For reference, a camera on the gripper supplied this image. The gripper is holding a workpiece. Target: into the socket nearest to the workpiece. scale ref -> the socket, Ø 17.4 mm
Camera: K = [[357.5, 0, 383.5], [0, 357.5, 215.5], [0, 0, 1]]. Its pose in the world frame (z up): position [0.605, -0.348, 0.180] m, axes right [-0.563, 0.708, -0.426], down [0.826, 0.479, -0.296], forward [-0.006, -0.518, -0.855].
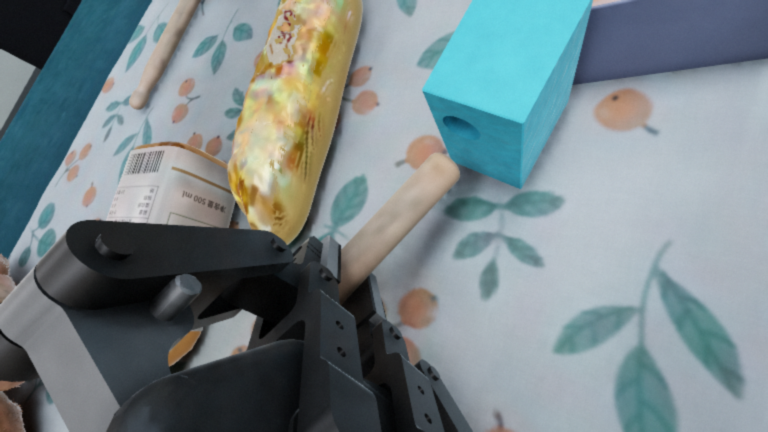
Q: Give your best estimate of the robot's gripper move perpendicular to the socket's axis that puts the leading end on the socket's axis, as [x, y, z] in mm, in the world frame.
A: [0.0, -0.4, 5.5]
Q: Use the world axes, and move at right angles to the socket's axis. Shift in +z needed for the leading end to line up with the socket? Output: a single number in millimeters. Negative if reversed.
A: 5
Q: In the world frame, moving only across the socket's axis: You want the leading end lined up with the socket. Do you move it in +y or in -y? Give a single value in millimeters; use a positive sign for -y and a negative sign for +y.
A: 0
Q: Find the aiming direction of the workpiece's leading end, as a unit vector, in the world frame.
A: [-0.99, 0.11, -0.12]
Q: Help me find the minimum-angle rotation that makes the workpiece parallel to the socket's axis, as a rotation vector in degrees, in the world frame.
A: [-1, 7, 12]
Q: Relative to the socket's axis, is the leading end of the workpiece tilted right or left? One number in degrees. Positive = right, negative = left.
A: 14
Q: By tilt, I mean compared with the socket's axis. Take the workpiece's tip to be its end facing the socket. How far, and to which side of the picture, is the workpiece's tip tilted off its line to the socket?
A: 14° to the right
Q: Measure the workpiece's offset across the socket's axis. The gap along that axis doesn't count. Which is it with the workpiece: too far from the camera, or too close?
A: Too far from the camera, 5 mm.
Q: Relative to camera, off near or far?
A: Far
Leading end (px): (451,160)
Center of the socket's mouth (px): (461,128)
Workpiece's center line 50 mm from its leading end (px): (370,246)
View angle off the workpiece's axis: 74 deg
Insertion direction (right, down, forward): [0.49, -0.87, 0.06]
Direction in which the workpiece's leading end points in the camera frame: [0.69, -0.73, 0.05]
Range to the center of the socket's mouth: 15.6 cm
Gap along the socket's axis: 13 mm
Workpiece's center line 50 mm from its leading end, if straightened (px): (393,264)
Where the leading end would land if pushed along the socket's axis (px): (465,135)
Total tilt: 14 deg
